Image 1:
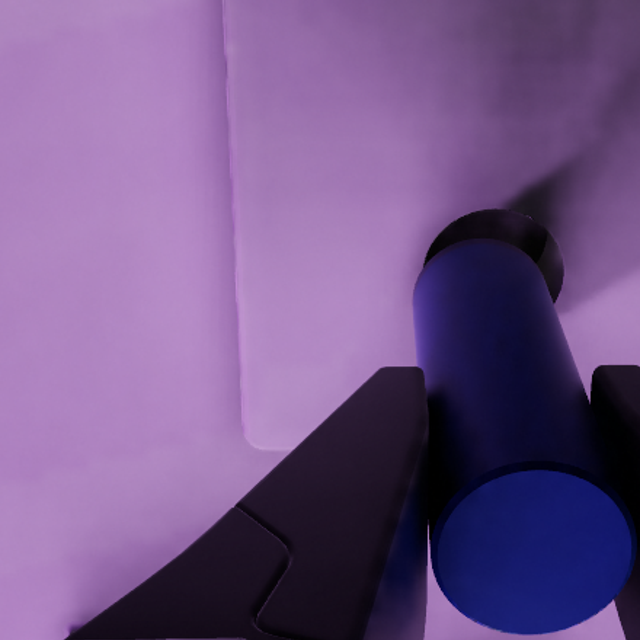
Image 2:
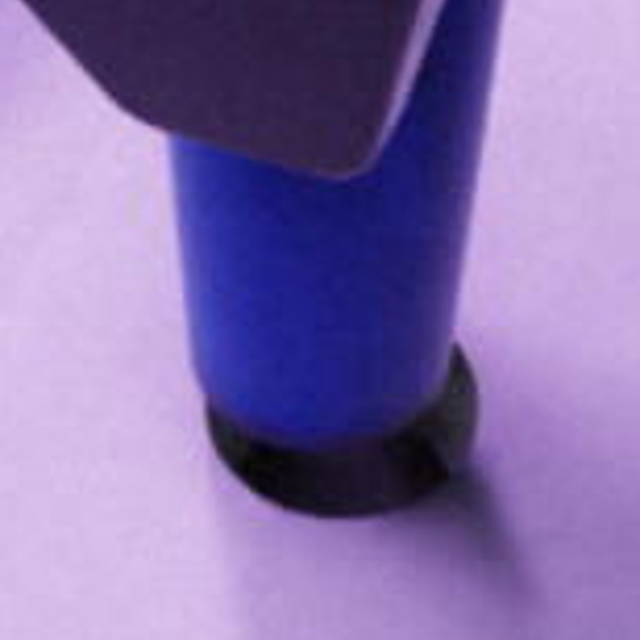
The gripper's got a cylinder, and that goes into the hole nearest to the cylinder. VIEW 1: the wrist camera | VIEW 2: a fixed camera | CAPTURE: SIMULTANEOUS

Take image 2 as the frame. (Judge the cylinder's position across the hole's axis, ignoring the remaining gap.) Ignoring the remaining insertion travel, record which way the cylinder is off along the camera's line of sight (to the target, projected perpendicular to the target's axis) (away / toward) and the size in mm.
Away, 2.5 mm
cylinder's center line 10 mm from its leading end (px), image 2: [322, 237]
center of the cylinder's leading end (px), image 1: [479, 299]
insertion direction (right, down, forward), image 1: [-0.04, -0.33, 0.94]
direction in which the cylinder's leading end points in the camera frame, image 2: [-0.01, 0.47, 0.88]
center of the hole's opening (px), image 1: [493, 275]
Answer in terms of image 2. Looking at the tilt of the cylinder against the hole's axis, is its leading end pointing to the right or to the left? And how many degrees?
1 deg left
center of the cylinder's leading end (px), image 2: [319, 345]
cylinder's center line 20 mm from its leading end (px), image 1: [494, 379]
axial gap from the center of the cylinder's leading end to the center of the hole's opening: 2.2 mm
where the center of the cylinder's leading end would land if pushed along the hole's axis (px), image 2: [319, 366]
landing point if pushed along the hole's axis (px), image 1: [478, 292]
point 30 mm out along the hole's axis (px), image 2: [345, 14]
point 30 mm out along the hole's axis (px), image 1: [523, 403]
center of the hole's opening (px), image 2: [342, 398]
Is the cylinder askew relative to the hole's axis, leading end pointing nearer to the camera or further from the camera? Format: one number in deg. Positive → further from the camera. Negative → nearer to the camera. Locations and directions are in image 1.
+1
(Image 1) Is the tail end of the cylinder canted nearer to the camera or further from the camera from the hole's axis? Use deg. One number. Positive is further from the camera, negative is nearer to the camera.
-1
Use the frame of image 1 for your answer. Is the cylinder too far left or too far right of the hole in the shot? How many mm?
Left, 2.2 mm
